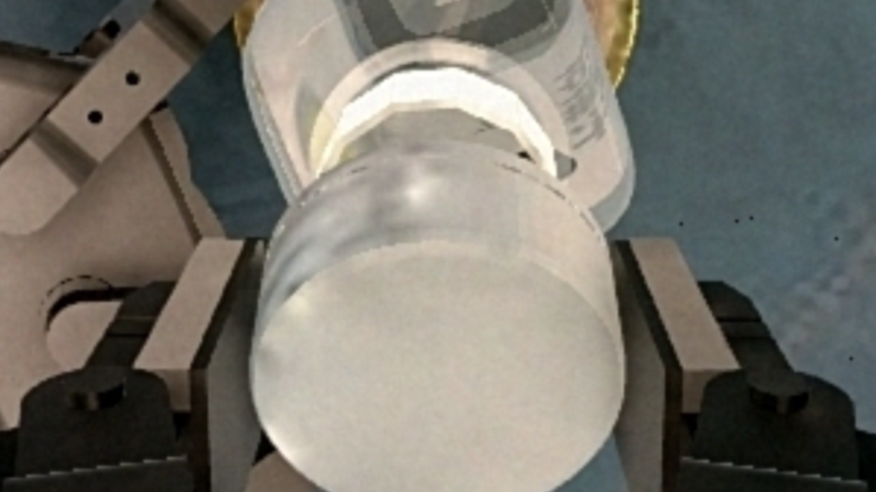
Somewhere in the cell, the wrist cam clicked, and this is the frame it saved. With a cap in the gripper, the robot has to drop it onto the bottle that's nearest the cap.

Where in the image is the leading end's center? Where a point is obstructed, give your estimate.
(437,284)

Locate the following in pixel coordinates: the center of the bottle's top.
(435,217)

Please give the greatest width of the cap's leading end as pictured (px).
346 px

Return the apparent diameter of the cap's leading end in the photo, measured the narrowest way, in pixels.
274 px

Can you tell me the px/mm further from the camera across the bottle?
6.8

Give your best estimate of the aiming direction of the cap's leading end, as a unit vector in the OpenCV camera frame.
[0.02, -0.48, 0.87]

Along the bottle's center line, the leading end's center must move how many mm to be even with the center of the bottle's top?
27 mm

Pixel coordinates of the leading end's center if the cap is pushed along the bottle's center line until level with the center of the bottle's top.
(439,199)

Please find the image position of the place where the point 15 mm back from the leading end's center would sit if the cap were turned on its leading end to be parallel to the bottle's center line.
(436,343)

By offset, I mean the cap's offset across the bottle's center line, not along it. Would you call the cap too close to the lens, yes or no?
Yes

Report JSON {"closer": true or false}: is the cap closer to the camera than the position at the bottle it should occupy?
{"closer": true}

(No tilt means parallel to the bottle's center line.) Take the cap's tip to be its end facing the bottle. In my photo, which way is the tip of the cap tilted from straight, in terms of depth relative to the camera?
Toward the camera

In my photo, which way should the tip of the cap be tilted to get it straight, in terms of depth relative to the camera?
Away from the camera
